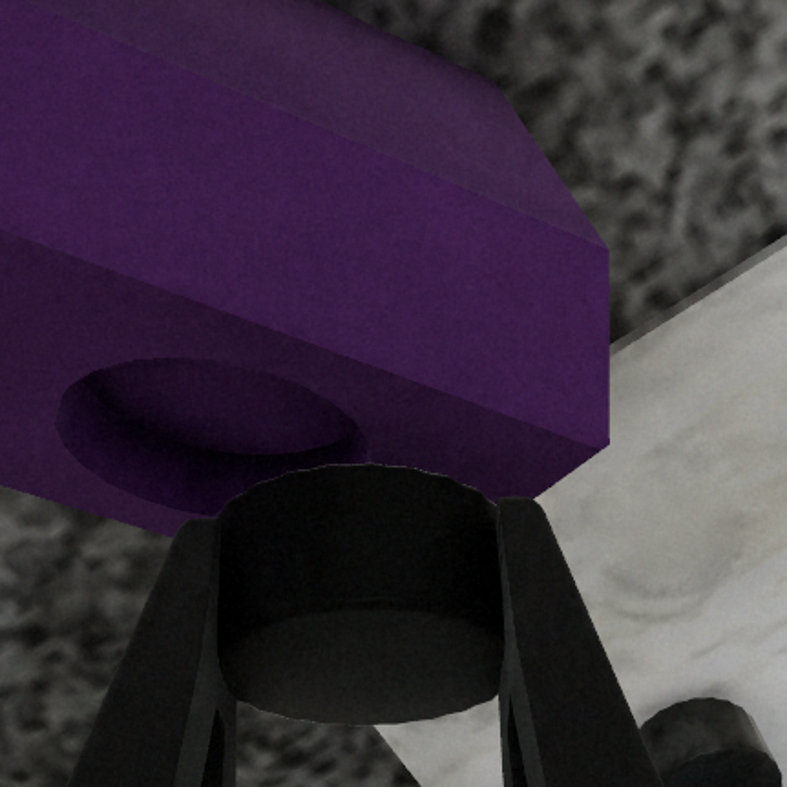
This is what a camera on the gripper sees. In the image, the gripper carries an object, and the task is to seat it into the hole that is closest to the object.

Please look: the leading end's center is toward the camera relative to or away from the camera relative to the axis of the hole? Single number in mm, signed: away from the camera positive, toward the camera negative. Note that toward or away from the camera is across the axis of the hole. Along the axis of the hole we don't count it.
-10

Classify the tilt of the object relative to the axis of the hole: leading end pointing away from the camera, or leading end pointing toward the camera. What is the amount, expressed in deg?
Away, 1 degree

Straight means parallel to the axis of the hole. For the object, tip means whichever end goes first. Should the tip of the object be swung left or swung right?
It should be swung right.

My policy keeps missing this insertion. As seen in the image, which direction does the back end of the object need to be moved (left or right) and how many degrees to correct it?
Left, 7 degrees
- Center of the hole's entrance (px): (214, 445)
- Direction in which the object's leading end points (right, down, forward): [-0.04, -0.80, 0.60]
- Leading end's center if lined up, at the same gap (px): (193, 561)
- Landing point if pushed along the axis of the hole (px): (374, 413)
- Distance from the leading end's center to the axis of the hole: 18 mm
